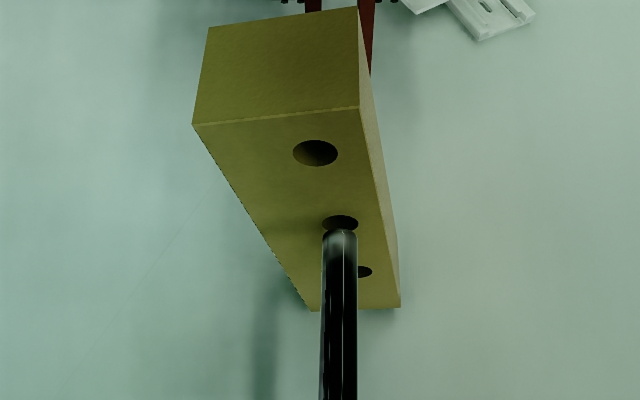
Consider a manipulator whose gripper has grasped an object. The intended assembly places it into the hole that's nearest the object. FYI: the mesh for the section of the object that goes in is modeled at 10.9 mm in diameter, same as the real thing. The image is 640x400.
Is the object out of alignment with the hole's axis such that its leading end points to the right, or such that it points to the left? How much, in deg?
Right, 0.6°

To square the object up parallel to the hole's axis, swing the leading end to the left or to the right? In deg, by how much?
Left, 0.6°

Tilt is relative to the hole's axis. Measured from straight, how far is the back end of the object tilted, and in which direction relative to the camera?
5.2°, away from the camera

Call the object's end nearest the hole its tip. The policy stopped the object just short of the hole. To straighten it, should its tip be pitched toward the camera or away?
Its tip should be pitched away from the camera.

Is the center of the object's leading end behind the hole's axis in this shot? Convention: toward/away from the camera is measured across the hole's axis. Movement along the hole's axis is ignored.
No

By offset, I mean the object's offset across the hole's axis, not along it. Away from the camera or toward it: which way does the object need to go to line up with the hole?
away
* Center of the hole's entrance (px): (340,224)
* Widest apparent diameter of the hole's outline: 37 px
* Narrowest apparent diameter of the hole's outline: 17 px
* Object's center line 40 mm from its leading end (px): (338,364)
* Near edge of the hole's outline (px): (340,215)
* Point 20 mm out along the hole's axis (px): (339,282)
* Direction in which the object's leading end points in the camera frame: [0.03, -0.90, 0.43]
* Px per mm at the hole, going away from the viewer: 1.5
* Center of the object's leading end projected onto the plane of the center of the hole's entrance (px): (340,221)
